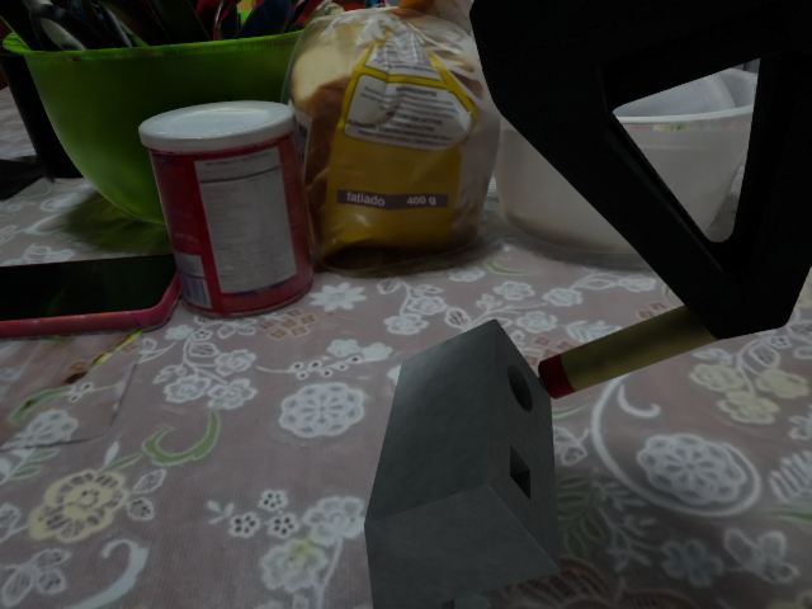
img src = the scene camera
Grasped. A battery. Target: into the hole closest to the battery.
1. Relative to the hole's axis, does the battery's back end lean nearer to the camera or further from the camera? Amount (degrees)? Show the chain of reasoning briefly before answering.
If it were straight, the battery would be seen about 73° from end-on
It's seen about 74° from end-on
Its back end leans 74 - 73 = 1° further from the camera, so its leading end points nearer to the camera
Final answer: 1° further
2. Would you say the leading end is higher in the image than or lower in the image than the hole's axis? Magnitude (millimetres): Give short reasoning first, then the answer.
Leading end at [541, 382], hole at [520, 388]
Gap along the axis ≈ 4.7 mm
Pushed straight in, it lands at [525, 389]
Its miss has a component of 2.9 px toward the bottom of the picture
Scale that way ≈ 4.0 px/mm
Offset = 2.9 / 4.0 = 0.7 mm
Final answer: 0.7 mm lower
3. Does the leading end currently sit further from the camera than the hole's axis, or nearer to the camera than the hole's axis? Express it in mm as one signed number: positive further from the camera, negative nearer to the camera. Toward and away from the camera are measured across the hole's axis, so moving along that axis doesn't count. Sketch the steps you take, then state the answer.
Leading end at [541, 382], hole at [520, 388]
Gap along the axis ≈ 4.7 mm
Pushed straight in, it lands at [525, 389]
Its miss has a component of 4.2 px further from the camera
Scale that way ≈ 1.26 px/mm
Offset = 4.2 / 1.26 = 3.3 mm
Final answer: 3.3
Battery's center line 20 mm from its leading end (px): [617, 354]
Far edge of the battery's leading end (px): [546, 380]
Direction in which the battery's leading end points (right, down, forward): [-0.83, 0.39, 0.40]
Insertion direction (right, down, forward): [-0.81, 0.41, 0.42]
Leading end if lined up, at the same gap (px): [536, 381]
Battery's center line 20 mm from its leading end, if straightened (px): [616, 353]
